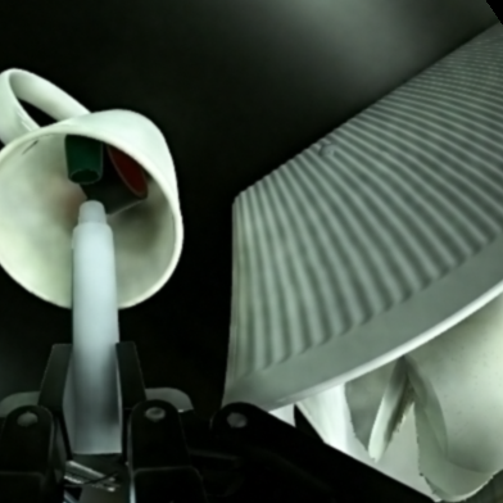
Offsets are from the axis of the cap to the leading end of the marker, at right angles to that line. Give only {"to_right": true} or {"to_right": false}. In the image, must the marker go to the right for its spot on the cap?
{"to_right": false}

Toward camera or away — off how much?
4 mm away from the camera.

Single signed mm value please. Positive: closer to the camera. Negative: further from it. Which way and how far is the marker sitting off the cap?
-4

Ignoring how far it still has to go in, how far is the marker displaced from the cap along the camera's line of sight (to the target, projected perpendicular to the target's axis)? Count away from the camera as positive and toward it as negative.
+4 mm

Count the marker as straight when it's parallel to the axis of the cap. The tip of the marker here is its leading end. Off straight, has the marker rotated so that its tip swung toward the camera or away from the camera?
Away from the camera

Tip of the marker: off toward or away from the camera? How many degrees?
Away, 17°
